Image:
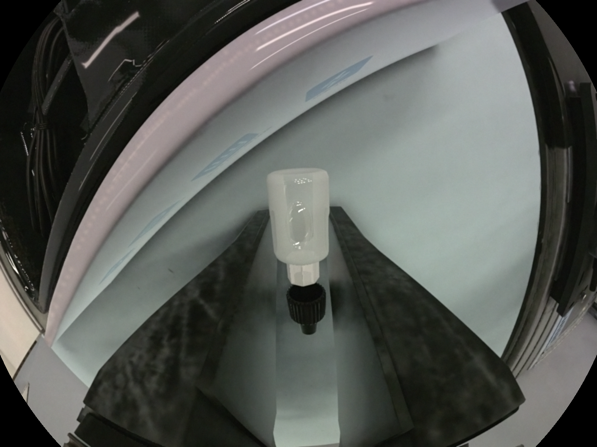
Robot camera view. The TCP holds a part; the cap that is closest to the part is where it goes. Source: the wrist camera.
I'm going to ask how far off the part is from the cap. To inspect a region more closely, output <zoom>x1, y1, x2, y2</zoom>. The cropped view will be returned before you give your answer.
<zoom>190, 130, 380, 320</zoom>
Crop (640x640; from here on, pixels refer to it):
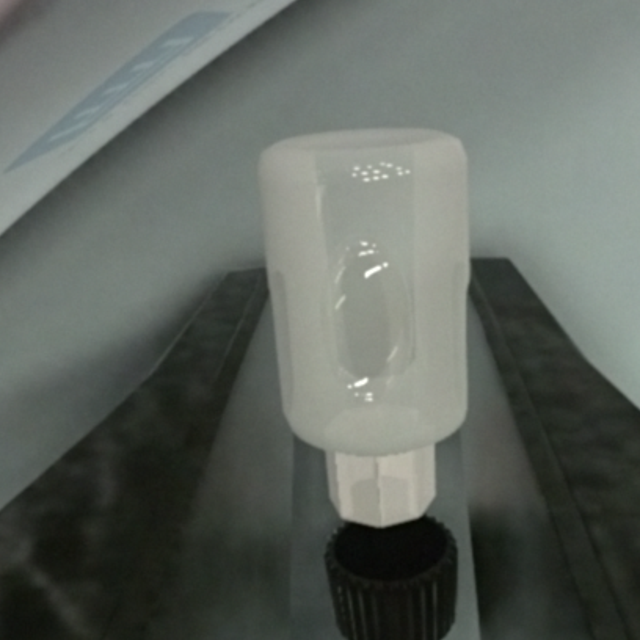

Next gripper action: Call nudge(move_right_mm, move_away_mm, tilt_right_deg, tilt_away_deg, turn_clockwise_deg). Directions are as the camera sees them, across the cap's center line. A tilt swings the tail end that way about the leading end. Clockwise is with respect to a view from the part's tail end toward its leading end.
nudge(0.4, -0.4, -1, -1, 0)

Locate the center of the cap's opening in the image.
(390, 544)

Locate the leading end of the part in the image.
(382, 496)

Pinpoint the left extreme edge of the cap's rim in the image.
(333, 549)

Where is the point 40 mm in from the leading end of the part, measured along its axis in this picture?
(360, 146)

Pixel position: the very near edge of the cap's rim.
(393, 581)

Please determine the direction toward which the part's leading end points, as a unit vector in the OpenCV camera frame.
[0.06, 0.94, 0.33]

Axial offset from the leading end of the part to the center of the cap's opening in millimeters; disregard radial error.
7 mm

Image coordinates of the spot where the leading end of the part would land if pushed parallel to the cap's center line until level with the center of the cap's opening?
(386, 543)
